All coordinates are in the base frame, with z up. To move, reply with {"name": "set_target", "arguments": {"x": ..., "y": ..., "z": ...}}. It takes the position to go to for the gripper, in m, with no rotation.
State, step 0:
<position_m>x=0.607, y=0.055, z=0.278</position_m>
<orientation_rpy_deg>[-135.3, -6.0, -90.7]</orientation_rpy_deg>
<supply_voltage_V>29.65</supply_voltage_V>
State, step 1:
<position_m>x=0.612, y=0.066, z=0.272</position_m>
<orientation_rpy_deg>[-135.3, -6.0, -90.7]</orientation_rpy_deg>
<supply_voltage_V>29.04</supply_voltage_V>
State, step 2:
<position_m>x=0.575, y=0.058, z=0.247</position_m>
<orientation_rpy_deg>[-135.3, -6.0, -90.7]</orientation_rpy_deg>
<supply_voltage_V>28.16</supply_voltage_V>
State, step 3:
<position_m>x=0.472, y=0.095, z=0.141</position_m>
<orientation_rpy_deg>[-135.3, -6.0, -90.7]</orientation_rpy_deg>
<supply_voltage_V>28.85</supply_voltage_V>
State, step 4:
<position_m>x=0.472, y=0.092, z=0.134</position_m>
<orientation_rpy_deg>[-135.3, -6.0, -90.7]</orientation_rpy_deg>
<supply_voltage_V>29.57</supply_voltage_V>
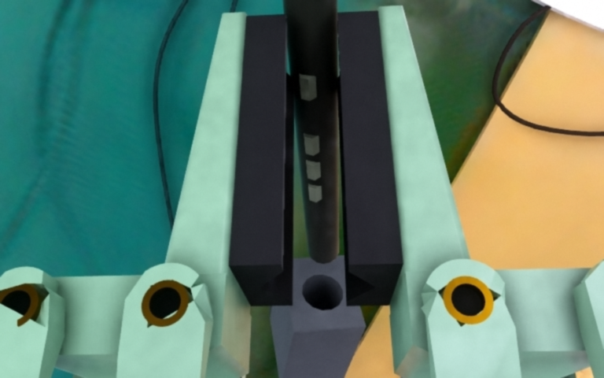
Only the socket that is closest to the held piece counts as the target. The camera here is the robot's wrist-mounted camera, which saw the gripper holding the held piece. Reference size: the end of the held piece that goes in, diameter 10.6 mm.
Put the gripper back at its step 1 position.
{"name": "set_target", "arguments": {"x": 0.612, "y": 0.066, "z": 0.272}}
